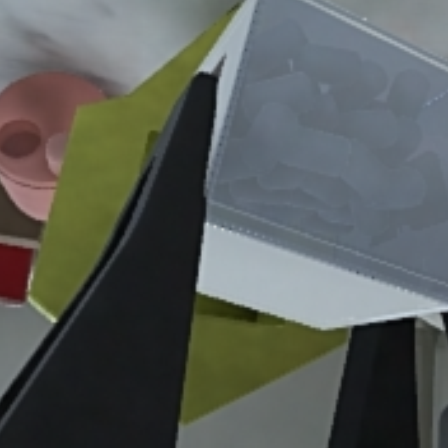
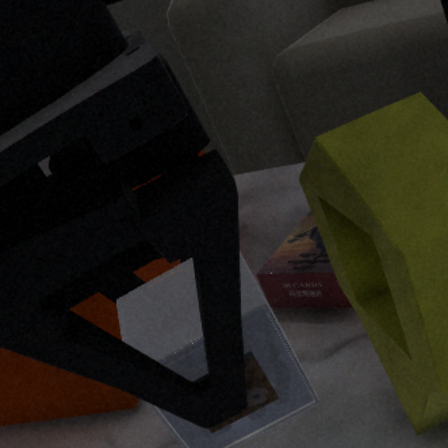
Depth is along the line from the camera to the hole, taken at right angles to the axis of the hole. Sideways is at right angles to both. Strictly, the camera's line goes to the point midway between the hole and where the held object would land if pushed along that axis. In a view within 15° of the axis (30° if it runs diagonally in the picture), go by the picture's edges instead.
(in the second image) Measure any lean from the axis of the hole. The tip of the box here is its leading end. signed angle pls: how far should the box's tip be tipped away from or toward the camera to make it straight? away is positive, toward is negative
+5°
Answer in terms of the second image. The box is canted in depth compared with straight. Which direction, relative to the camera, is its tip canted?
Toward the camera
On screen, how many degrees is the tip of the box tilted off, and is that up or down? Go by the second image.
2°, up
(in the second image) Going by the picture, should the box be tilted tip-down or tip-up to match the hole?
tip-down
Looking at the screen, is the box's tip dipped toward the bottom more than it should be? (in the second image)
No
